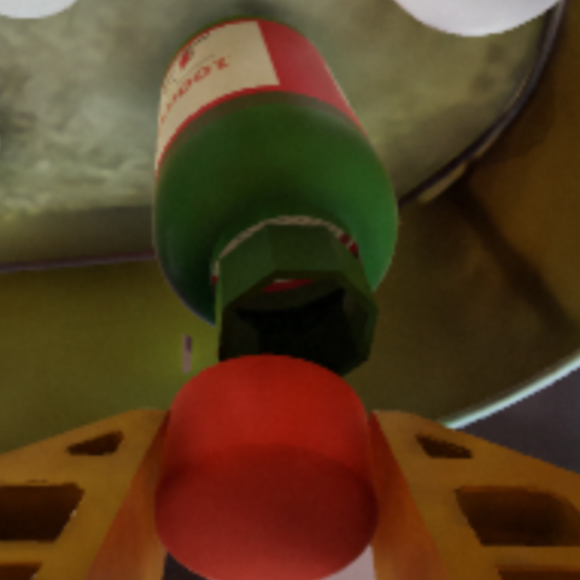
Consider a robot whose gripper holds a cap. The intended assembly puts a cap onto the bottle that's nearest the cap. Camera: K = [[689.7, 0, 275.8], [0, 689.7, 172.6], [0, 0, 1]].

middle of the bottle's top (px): [297, 335]
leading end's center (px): [267, 427]
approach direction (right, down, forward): [-0.12, -0.46, 0.88]
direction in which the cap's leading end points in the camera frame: [0.00, -0.48, 0.88]
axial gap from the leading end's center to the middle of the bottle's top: 2.6 mm
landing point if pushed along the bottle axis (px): [265, 412]
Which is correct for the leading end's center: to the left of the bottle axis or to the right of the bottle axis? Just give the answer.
left
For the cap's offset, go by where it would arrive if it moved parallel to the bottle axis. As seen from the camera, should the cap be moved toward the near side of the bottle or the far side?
near
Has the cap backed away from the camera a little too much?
Yes
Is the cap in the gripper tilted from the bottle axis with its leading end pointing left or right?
right
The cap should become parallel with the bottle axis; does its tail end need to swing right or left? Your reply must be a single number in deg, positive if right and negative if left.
7
